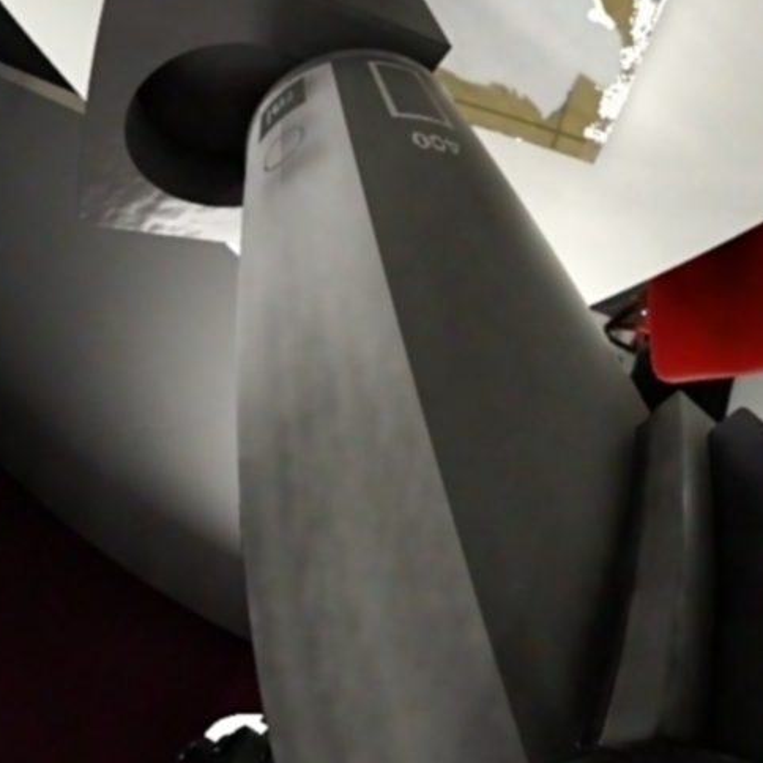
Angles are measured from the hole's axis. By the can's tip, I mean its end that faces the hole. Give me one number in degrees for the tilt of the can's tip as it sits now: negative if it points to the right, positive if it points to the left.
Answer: -2°

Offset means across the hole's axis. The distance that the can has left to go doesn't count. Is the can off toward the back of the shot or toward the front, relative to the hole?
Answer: Toward the back

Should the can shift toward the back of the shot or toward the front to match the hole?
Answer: Toward the front

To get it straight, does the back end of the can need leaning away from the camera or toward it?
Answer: Away from the camera

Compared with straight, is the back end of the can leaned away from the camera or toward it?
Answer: Toward the camera

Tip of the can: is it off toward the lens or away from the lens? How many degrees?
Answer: Away from the lens, 15°

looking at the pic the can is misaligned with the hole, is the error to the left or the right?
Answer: to the right

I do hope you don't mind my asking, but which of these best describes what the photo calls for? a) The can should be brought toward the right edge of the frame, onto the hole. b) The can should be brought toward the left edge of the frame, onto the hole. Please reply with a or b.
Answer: b

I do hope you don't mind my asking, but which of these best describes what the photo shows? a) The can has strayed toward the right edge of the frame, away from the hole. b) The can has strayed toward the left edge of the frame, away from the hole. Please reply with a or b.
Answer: a
